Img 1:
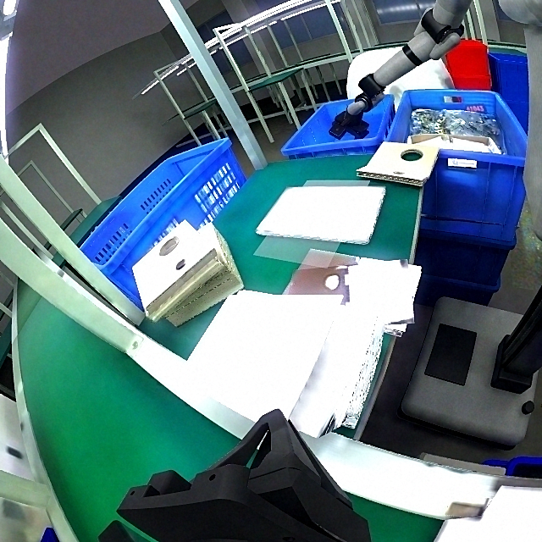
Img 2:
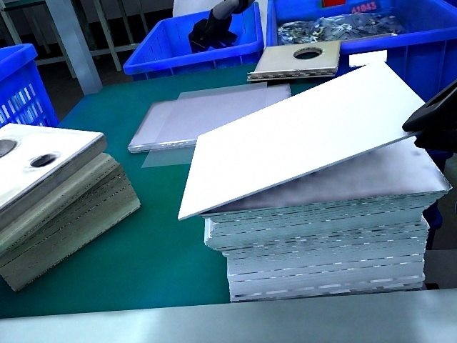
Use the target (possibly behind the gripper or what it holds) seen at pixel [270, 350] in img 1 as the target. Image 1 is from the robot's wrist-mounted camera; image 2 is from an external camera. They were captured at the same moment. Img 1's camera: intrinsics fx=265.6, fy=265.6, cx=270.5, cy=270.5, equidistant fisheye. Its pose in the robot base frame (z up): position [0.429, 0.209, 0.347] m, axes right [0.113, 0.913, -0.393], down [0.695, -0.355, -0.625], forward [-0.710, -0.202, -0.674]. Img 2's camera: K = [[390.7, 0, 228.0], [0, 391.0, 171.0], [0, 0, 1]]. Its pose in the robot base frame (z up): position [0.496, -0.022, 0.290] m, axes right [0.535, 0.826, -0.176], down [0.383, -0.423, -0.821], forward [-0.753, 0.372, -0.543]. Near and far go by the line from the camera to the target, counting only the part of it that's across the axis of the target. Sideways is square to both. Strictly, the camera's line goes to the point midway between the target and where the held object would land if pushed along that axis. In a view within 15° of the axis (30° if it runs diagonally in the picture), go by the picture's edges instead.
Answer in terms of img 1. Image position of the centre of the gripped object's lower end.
(247, 345)
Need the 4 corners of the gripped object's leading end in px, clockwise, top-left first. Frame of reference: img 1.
(230, 296), (344, 295), (280, 434), (178, 376)
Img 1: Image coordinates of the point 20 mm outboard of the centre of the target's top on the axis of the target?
(261, 341)
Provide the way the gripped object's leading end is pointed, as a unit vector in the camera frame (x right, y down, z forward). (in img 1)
[0.58, 0.66, 0.48]
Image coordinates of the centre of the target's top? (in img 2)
(305, 154)
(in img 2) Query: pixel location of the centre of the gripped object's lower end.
(290, 133)
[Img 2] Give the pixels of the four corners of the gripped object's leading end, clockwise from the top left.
(199, 138), (381, 61), (445, 124), (178, 221)
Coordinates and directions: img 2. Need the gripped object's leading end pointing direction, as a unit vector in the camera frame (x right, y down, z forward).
[0.43, 0.78, 0.46]
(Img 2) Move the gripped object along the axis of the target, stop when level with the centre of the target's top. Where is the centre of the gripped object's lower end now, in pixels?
(293, 162)
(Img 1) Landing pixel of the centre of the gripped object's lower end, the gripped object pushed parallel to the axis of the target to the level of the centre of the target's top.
(258, 356)
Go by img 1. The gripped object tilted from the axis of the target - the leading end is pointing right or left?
Right
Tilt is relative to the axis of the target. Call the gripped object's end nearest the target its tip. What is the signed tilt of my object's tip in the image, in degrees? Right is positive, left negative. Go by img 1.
3°
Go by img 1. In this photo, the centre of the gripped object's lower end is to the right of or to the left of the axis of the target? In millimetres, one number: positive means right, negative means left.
-11.8
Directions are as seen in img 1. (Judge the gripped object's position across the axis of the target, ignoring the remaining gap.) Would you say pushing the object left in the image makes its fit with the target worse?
Yes
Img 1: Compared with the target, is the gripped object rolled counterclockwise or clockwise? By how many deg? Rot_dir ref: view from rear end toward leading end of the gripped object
1° counterclockwise
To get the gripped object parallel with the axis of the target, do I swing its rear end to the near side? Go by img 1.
Yes
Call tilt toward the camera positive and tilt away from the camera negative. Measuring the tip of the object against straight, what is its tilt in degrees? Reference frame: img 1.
+15°
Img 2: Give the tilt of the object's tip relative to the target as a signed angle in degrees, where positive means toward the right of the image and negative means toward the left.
+16°
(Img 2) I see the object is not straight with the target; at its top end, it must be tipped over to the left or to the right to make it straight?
It must be tipped to the right.
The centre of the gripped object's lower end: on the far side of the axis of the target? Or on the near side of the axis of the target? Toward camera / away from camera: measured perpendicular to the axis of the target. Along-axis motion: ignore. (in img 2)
Near side
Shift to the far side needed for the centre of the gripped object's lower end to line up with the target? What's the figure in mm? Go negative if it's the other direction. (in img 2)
+9.6
